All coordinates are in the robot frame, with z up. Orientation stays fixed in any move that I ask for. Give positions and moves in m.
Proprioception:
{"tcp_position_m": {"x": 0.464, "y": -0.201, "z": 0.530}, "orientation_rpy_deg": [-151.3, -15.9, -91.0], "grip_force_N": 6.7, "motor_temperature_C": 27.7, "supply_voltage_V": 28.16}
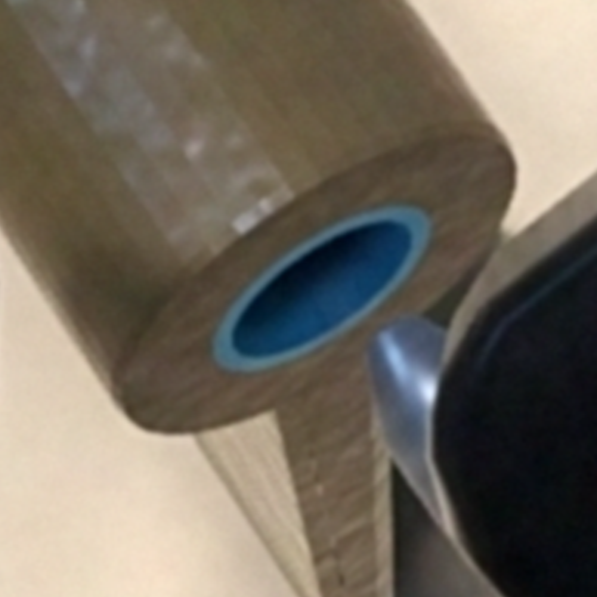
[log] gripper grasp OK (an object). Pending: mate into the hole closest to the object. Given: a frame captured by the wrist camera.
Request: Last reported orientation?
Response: [-151.3, -15.9, -91.0]

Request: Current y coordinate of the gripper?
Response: -0.201
